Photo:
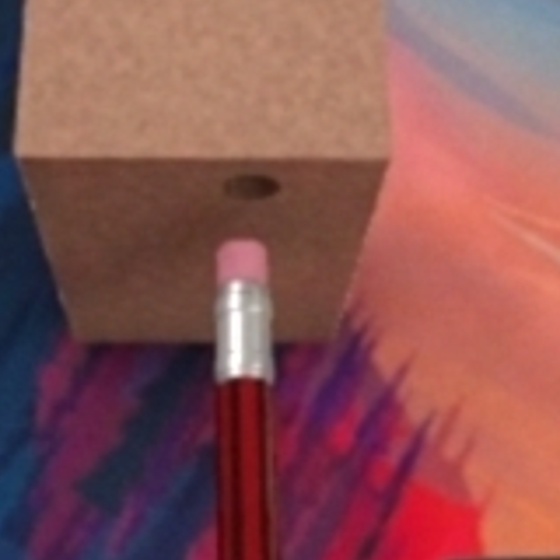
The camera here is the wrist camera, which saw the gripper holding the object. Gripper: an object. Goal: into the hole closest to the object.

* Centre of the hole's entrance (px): [250, 187]
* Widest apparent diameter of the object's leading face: 48 px
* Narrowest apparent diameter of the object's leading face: 22 px
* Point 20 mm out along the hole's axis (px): [251, 315]
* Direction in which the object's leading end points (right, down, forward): [-0.03, -0.85, 0.53]

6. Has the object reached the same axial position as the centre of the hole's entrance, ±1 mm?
No
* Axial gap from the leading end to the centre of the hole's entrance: 8 mm
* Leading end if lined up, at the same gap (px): [250, 236]
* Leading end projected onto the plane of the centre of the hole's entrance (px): [241, 200]

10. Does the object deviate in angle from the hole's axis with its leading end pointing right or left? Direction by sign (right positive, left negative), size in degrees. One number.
-1

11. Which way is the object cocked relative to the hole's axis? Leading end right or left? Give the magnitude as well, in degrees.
1° left

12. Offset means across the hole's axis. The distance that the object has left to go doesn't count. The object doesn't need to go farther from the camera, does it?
No, it doesn't.

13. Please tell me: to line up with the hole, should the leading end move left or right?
Right

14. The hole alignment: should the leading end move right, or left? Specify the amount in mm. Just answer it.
1 mm right

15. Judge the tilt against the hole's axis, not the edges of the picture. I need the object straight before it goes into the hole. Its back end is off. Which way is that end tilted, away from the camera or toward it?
Toward the camera.

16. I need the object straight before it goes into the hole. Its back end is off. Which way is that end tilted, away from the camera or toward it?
Toward the camera.
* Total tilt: 7°
